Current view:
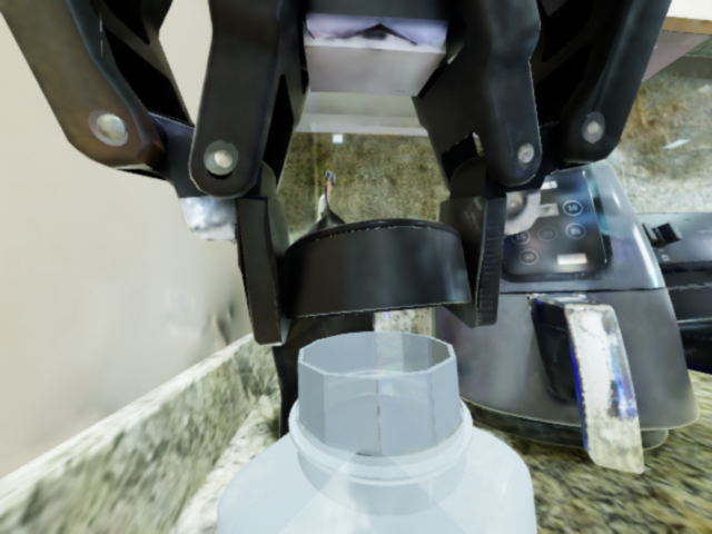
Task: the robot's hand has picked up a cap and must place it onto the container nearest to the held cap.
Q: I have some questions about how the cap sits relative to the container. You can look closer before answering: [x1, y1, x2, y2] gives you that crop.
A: [200, 180, 540, 520]
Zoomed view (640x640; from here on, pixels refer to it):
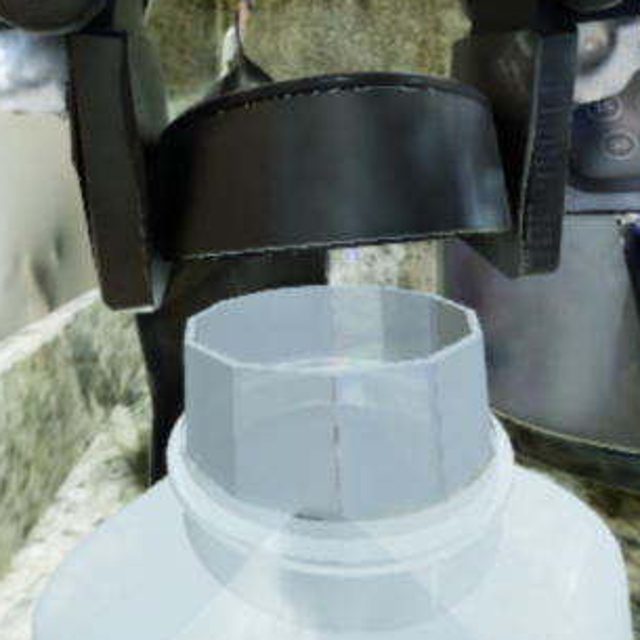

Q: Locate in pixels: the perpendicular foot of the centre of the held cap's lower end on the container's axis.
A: (324, 245)

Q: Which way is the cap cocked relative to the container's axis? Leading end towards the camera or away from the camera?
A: towards

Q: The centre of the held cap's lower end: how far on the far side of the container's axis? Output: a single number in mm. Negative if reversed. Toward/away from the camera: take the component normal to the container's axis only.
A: -3.7

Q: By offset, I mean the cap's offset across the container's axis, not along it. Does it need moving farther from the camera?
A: Yes.

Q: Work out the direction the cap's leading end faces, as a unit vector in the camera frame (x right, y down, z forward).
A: [0.08, 0.97, -0.22]

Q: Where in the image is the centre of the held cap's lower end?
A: (330, 247)

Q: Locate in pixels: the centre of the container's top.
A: (327, 314)

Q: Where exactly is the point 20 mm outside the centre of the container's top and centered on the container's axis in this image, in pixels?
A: (322, 199)

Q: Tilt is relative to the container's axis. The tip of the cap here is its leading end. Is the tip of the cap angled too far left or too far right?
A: Too far right

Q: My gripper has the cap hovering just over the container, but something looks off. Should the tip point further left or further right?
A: Further left.

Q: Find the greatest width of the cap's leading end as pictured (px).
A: 353

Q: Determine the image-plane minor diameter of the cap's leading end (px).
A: 6

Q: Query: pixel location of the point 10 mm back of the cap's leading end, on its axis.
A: (324, 189)

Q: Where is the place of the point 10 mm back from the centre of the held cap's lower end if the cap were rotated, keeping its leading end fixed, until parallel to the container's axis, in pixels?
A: (327, 188)

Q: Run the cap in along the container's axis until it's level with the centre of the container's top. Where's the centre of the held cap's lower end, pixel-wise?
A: (334, 320)

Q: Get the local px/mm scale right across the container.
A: 5.7
